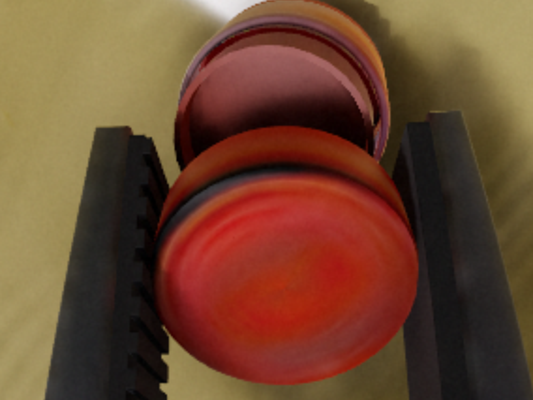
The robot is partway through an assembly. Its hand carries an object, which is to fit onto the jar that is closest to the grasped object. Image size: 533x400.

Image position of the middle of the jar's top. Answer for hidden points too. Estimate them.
(272, 145)
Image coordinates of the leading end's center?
(283, 239)
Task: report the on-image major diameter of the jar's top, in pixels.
203 px
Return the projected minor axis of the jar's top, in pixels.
188 px
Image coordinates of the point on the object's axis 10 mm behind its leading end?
(284, 281)
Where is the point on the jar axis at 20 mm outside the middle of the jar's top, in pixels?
(248, 208)
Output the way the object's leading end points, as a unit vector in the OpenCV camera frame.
[0.05, -0.28, 0.96]
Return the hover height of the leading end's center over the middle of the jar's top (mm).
5.0 mm
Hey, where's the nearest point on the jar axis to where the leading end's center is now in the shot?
(267, 158)
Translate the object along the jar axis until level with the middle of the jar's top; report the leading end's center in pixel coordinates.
(287, 223)
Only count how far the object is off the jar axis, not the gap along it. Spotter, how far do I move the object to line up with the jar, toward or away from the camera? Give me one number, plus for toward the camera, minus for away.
+10.9 mm
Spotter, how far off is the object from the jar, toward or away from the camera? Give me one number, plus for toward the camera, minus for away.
-10.9 mm
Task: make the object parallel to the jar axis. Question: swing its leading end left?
No
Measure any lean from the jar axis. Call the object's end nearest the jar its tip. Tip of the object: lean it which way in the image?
Right
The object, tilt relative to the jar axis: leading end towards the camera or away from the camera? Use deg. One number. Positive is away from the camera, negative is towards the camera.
-0.9
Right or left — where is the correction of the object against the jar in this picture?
Left
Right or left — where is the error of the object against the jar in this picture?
Right
